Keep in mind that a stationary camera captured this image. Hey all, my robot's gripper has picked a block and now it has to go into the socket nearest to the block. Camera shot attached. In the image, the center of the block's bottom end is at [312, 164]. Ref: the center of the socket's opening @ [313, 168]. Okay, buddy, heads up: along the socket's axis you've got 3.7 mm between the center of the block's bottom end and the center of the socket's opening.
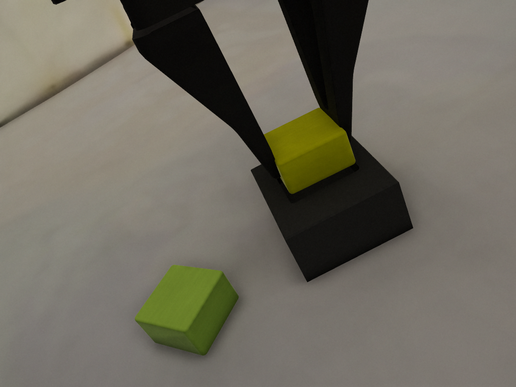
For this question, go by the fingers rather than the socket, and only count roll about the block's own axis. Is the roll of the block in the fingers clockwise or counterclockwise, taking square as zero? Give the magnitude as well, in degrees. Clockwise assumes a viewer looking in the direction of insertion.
0°
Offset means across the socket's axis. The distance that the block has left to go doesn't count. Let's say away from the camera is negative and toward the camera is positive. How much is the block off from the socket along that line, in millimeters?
+2 mm
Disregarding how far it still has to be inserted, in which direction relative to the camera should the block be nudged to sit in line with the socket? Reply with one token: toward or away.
away
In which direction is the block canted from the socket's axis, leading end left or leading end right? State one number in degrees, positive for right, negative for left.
-1
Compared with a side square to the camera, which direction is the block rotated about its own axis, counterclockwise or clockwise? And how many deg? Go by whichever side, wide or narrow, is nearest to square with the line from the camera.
8° counterclockwise
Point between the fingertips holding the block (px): [308, 156]
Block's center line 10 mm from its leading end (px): [304, 143]
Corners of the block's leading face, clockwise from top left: [272, 164], [330, 135], [357, 163], [291, 196]
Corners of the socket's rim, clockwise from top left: [271, 169], [332, 137], [360, 168], [291, 204]
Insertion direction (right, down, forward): [0.39, 0.74, 0.55]
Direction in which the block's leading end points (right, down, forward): [0.37, 0.76, 0.53]
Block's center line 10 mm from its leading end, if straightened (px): [303, 144]
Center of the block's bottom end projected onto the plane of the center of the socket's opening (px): [315, 171]
